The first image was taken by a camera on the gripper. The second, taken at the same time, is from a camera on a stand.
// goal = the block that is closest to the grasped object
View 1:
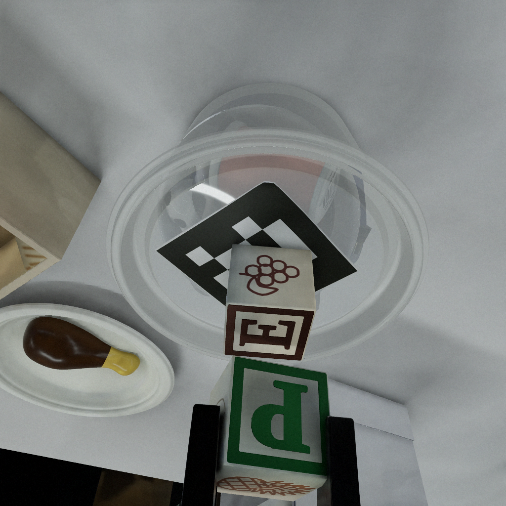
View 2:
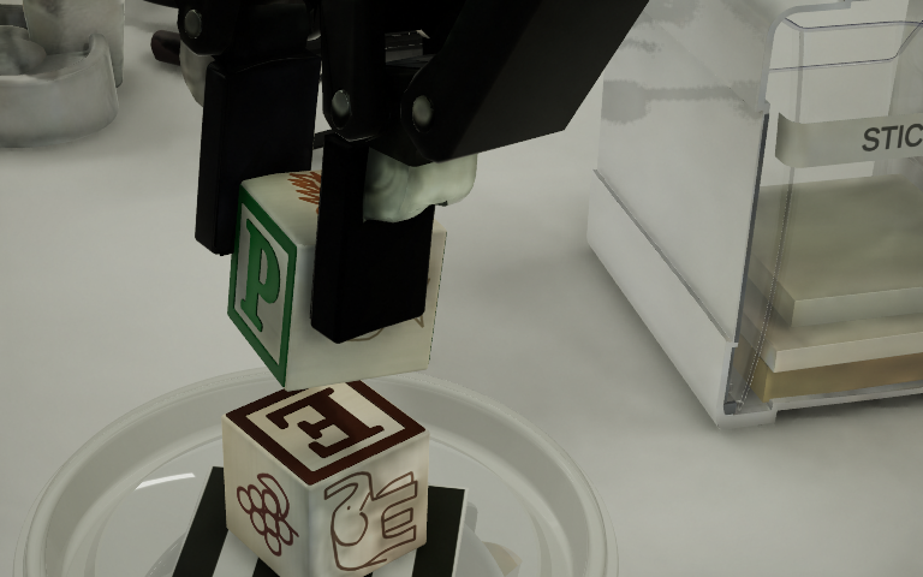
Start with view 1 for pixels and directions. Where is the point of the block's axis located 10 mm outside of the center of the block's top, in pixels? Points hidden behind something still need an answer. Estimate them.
(266, 359)
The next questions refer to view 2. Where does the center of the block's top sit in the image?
(325, 421)
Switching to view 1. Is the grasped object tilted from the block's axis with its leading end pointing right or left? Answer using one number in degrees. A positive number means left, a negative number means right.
-0.5
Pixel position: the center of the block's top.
(266, 334)
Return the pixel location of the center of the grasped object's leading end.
(265, 382)
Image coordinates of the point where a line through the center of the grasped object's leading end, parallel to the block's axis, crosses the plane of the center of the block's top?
(266, 335)
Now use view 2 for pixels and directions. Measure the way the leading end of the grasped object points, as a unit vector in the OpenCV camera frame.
[-0.13, 0.88, 0.45]
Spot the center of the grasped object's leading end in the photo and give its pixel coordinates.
(326, 343)
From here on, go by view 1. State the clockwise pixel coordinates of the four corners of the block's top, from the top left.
(225, 303), (317, 310), (303, 362), (222, 356)
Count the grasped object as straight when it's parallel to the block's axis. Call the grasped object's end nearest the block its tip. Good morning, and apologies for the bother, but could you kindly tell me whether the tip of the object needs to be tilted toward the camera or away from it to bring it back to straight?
Away
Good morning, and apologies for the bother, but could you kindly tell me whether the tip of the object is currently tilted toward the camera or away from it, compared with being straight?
Toward
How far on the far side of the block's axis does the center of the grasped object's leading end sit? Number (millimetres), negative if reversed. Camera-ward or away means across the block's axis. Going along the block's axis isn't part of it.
0
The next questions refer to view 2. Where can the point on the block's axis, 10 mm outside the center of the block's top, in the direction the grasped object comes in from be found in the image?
(324, 379)
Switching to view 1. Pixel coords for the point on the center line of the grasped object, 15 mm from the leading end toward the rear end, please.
(264, 431)
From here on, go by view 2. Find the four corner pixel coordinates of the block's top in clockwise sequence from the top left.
(218, 413), (340, 360), (432, 429), (308, 488)
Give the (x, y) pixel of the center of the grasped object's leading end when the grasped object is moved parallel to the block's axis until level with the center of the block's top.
(326, 420)
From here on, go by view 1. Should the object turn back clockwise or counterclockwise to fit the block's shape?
counterclockwise
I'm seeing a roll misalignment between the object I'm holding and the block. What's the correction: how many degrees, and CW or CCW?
12.9° CCW
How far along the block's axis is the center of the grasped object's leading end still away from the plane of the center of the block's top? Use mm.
18 mm
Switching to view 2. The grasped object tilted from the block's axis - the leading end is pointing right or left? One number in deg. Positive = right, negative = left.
-5.4
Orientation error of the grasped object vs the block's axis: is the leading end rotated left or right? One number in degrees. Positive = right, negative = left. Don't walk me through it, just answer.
-5.4
